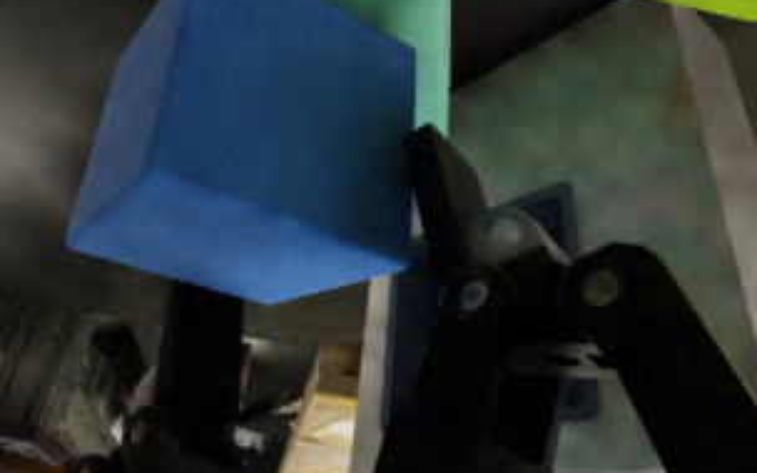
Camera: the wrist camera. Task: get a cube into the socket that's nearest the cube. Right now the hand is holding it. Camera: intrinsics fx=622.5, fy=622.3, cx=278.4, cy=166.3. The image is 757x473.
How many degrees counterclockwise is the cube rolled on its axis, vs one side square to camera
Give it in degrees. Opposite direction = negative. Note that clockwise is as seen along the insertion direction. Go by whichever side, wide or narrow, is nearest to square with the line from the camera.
28
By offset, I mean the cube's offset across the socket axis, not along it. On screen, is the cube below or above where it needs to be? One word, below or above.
above
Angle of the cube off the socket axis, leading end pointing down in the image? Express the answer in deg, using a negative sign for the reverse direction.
-9
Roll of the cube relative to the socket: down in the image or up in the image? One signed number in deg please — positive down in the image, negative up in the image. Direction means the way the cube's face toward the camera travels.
6
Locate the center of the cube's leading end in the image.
(340, 186)
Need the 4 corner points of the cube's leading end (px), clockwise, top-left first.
(293, 132), (425, 45), (414, 270), (267, 307)
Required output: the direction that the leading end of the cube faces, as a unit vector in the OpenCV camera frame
[0.85, 0.33, 0.41]
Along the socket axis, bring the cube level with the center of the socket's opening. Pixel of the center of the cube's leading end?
(489, 278)
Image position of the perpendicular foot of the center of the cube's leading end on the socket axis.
(319, 223)
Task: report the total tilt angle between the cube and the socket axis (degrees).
9
